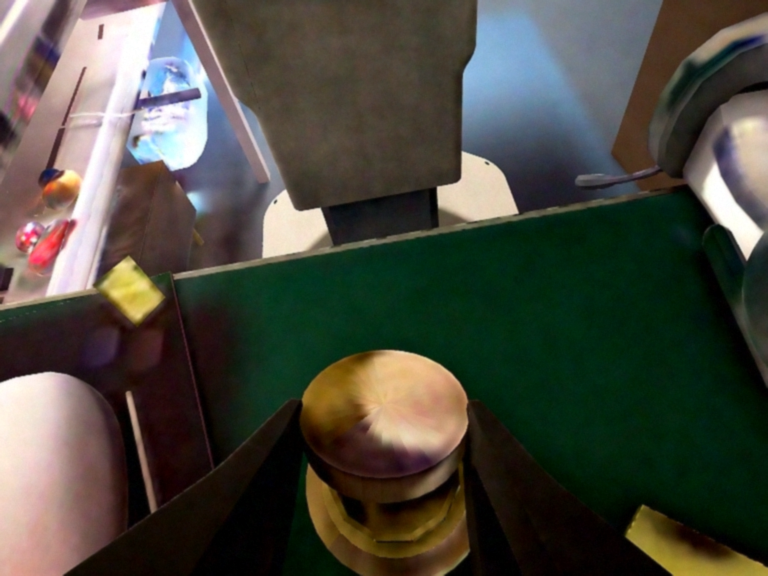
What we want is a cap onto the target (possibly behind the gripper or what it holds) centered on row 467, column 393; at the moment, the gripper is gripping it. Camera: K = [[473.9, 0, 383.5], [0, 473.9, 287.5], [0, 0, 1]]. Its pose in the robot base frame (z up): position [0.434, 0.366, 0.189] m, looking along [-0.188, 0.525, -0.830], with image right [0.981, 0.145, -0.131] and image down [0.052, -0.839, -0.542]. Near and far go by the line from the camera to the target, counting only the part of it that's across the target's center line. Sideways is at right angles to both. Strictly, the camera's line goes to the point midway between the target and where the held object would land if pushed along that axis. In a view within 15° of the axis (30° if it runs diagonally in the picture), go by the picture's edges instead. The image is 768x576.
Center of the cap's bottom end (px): (384, 428)
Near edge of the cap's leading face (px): (425, 494)
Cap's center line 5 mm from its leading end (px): (384, 414)
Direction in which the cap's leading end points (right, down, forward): [0.02, 0.85, 0.53]
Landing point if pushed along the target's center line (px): (389, 440)
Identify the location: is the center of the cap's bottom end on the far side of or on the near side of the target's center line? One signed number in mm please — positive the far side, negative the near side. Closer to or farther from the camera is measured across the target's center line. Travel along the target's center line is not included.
6.5
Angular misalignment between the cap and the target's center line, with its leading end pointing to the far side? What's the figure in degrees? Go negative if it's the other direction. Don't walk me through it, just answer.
-21
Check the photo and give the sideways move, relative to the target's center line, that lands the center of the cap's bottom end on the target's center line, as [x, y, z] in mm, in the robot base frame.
[1.8, -6.6, 0.0]
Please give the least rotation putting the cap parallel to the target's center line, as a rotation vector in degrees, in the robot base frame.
[25, -2, 0]
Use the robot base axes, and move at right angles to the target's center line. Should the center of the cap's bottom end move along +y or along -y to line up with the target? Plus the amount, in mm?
6.6 mm -y
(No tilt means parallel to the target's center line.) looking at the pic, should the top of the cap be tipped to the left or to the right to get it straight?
left
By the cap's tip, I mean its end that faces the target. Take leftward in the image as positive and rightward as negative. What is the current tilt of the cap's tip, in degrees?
15°
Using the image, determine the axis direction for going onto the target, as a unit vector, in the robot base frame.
[0.00, 0.00, -1.00]
